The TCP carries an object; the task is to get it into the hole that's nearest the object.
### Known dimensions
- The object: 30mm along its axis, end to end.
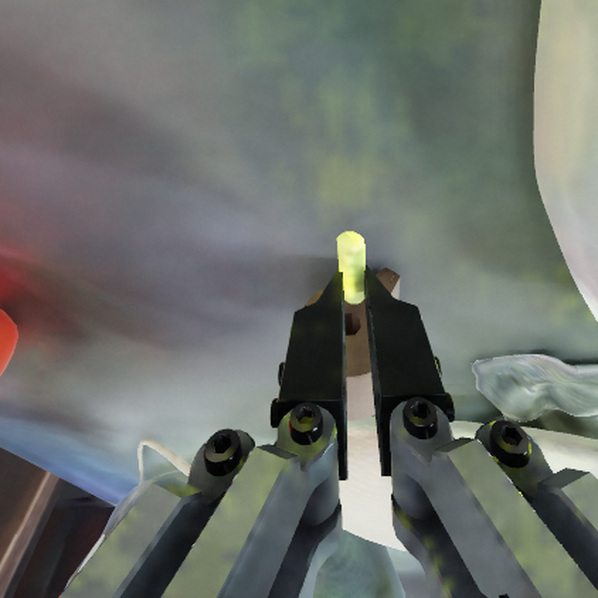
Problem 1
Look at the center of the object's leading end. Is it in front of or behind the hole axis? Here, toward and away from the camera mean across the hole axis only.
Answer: in front

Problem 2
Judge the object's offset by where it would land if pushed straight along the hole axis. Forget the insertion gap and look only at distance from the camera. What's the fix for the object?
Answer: Move it away from the camera.
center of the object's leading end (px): (354, 296)
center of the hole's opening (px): (348, 324)
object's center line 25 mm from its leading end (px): (351, 247)
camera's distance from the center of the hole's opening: 16.6 cm
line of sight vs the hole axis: 31.0°
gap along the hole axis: 26.6 mm
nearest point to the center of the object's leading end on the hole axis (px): (345, 283)
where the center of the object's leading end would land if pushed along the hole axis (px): (355, 337)
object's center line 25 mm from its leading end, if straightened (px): (352, 248)
